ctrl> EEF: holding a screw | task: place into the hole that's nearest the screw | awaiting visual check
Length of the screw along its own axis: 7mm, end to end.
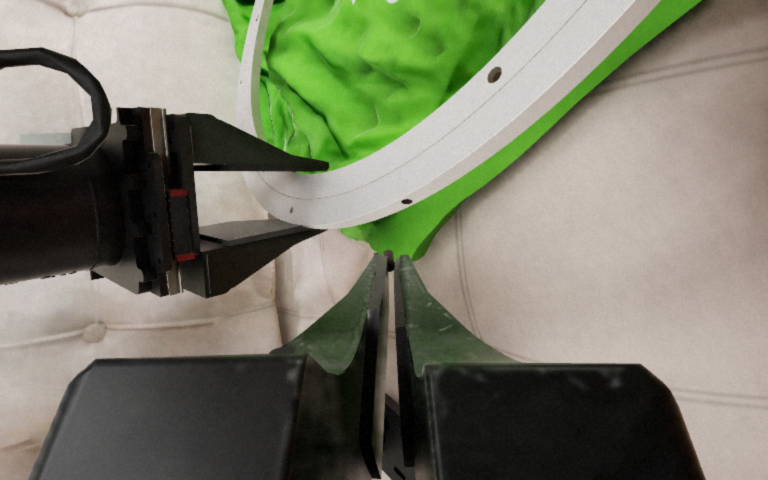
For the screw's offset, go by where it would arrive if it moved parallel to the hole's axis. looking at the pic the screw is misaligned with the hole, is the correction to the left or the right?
to the right
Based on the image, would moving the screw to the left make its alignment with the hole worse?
Yes
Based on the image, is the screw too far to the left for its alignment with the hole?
Yes
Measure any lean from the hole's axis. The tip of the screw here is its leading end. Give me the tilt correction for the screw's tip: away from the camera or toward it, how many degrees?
Toward the camera, 26°
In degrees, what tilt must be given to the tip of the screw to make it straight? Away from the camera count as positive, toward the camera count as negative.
-26°
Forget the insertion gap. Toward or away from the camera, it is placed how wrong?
Too much toward the camera
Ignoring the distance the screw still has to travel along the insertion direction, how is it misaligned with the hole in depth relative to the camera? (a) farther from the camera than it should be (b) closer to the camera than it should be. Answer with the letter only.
b
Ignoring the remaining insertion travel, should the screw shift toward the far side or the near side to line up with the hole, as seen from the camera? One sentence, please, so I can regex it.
It should shift toward the far side.
